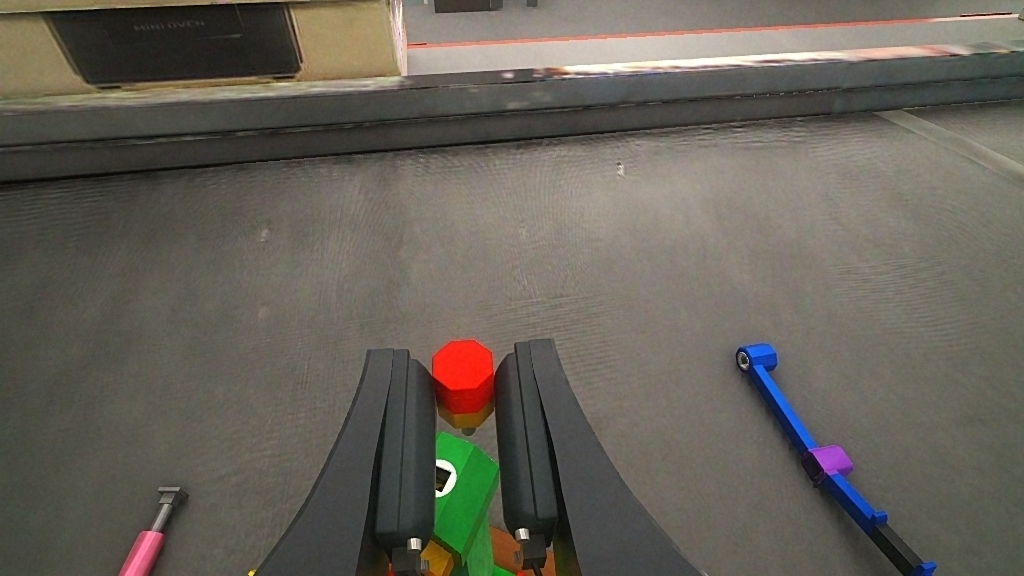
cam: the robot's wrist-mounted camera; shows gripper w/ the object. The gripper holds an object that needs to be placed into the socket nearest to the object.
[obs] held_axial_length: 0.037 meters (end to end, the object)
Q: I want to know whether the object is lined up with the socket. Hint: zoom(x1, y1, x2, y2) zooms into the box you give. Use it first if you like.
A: zoom(400, 350, 580, 530)
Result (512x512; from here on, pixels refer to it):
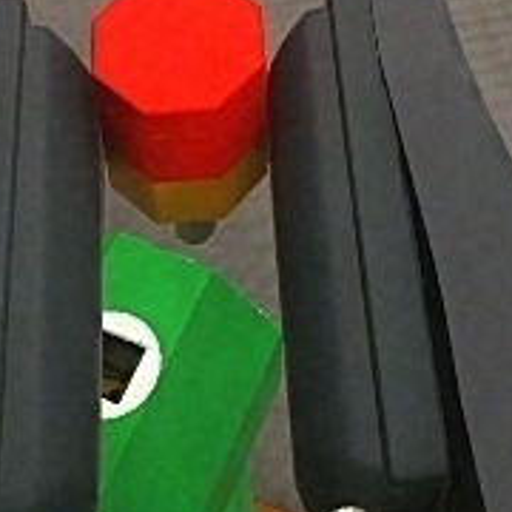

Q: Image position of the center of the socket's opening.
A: (105, 363)

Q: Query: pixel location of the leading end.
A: (195, 231)

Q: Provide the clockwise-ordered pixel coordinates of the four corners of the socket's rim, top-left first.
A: (95, 328), (143, 349), (117, 400), (67, 379)

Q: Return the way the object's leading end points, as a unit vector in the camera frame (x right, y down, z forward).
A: [-0.02, 0.70, 0.71]

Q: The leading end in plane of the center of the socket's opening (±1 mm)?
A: no

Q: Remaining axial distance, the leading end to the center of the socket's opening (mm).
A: 19.4 mm

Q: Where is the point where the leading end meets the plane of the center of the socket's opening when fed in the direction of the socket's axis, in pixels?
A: (204, 312)

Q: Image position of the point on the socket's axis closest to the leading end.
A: (87, 285)

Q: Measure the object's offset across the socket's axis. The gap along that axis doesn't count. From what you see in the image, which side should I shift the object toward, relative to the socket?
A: The left

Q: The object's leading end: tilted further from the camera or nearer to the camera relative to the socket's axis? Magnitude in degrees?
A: 1.5° further
